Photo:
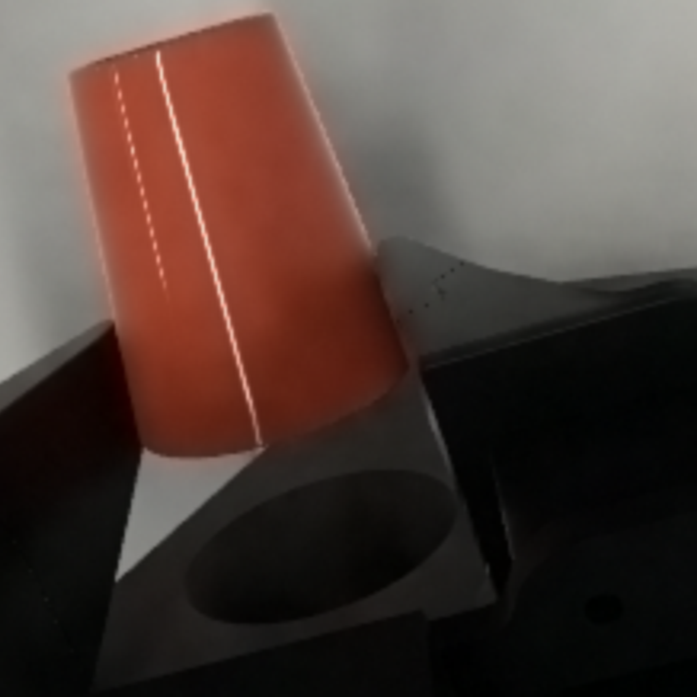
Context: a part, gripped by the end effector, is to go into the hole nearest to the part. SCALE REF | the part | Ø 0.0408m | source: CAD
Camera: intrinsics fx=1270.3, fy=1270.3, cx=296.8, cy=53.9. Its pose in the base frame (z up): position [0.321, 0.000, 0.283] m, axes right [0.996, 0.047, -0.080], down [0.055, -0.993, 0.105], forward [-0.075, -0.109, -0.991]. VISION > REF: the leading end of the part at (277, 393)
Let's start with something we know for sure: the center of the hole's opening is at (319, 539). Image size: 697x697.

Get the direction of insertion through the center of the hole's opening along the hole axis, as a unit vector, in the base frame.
[0.34, -0.94, 0.00]
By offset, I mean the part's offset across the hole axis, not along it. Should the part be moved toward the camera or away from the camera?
away from the camera
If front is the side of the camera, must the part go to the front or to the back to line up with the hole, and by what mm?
To the back, 2 mm.
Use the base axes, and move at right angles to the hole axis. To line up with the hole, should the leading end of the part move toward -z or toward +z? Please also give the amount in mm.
-z, 2 mm
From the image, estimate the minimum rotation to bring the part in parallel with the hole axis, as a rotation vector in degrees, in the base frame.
[1, 0, 0]
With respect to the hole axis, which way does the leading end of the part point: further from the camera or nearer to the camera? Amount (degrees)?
Nearer, 1°
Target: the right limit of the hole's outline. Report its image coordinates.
(453, 492)
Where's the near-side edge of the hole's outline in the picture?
(341, 607)
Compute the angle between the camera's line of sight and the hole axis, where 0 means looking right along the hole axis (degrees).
65°
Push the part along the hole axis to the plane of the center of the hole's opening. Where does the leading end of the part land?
(325, 545)
